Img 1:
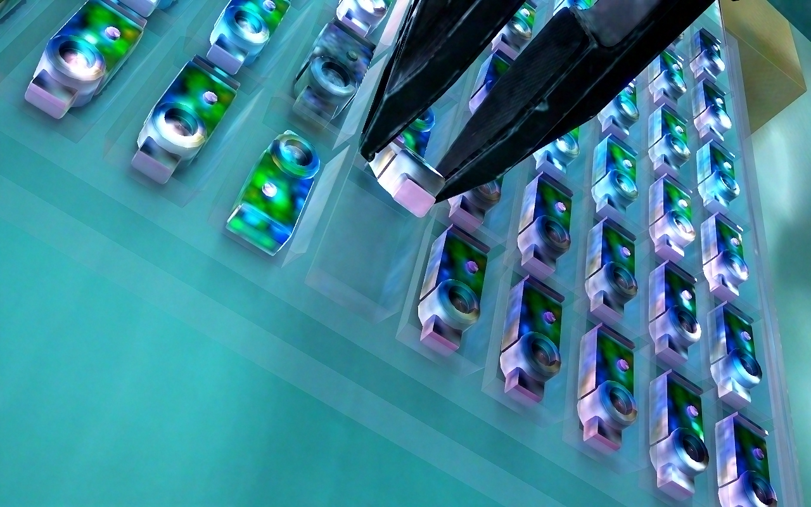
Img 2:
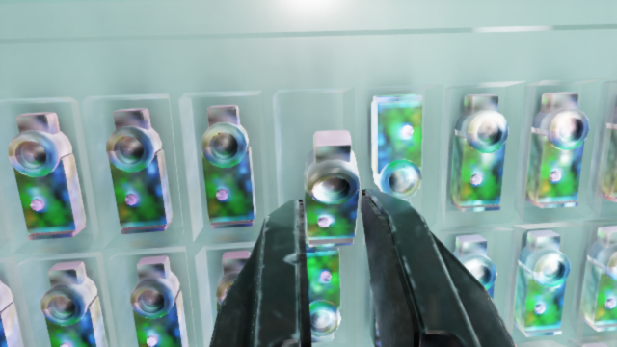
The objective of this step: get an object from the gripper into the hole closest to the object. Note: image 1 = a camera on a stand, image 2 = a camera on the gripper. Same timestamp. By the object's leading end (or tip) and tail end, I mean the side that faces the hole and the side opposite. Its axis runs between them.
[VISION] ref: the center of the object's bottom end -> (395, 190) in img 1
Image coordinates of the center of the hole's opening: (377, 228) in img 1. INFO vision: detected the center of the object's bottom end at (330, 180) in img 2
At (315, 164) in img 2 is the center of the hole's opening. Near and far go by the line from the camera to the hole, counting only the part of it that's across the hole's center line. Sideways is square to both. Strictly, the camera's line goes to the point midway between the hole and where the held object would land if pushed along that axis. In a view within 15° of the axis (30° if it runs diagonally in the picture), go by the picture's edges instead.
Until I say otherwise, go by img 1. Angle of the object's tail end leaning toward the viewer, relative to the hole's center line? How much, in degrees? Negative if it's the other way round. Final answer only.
-31

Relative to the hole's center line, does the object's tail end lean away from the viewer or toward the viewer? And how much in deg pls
away, 31°

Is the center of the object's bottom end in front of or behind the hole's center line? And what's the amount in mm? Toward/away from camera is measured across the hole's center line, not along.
behind, 1 mm

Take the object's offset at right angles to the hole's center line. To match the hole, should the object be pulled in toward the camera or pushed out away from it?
Pulled in
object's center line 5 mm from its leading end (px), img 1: (409, 172)
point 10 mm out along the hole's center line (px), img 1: (401, 202)
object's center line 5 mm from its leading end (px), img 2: (331, 195)
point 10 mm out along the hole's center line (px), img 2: (320, 173)
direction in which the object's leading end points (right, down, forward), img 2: [-0.04, -0.70, 0.71]
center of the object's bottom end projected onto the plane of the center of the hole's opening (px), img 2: (324, 171)
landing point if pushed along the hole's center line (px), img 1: (370, 216)

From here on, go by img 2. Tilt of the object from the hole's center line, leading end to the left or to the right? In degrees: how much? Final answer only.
right, 2°

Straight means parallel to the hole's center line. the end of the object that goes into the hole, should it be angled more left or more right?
left
